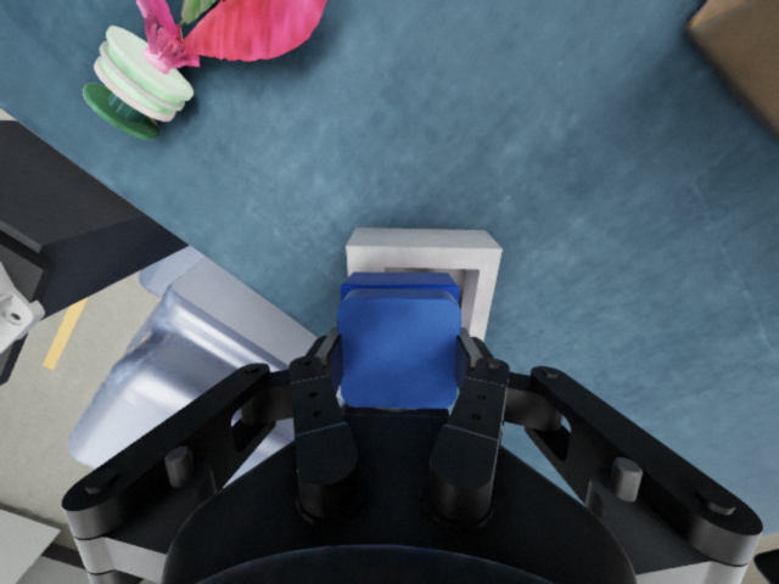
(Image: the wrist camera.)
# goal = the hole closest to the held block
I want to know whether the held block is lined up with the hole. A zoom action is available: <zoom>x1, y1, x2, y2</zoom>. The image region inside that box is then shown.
<zoom>280, 190, 520, 430</zoom>
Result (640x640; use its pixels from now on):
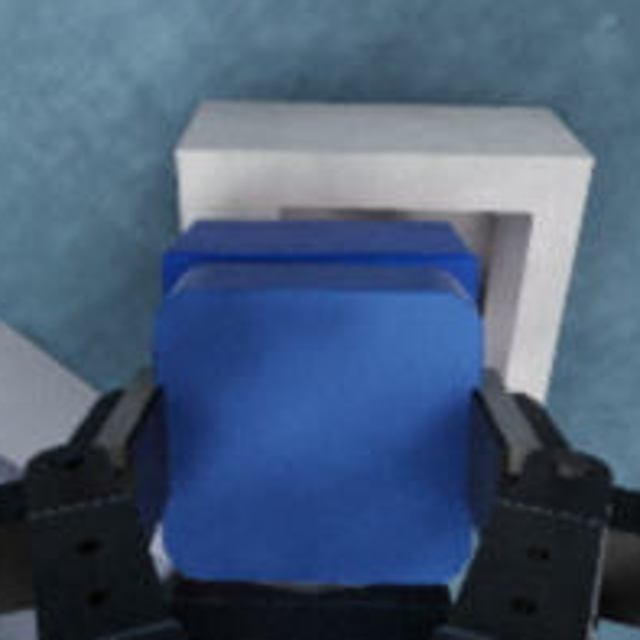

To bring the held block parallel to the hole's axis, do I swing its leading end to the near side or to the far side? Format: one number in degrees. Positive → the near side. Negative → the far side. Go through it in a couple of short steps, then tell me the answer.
Leading end at x=320, y=342
50 mm back along its center line: x=316, y=427
If it were straight, that would be at x=318, y=479
The difference has a component of 47.1 px to the near side
At about 3.9 px/mm, that's 47.1 / 3.9 = 12.1 mm
Its back end leans asin(12.1 / 50) = 14° that way, so its leading end points to the far side
So: 14

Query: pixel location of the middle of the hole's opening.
x=392, y=321

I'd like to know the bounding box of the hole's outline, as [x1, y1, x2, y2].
[271, 206, 534, 421]

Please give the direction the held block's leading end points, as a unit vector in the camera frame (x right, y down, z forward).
[0.05, -0.24, 0.97]

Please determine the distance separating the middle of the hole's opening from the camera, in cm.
21.0 cm

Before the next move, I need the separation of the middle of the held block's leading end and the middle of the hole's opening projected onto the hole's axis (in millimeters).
11.6 mm

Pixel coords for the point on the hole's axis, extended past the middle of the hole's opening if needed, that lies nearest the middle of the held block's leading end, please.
x=396, y=344

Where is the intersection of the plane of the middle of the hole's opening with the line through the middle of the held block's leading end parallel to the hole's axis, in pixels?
x=320, y=319
